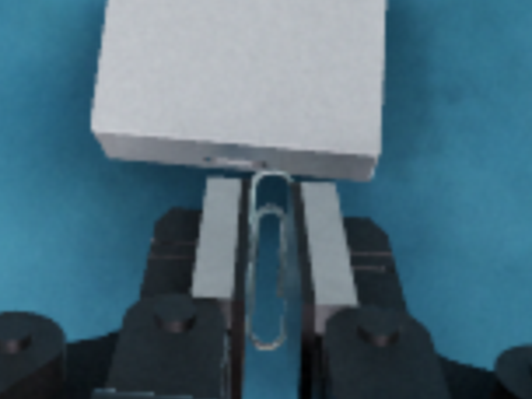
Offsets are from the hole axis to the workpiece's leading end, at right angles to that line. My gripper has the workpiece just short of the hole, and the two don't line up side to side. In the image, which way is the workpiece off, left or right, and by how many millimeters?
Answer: Right, 6 mm
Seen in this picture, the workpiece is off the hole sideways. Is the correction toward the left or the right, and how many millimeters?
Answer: Toward the left, 6 mm
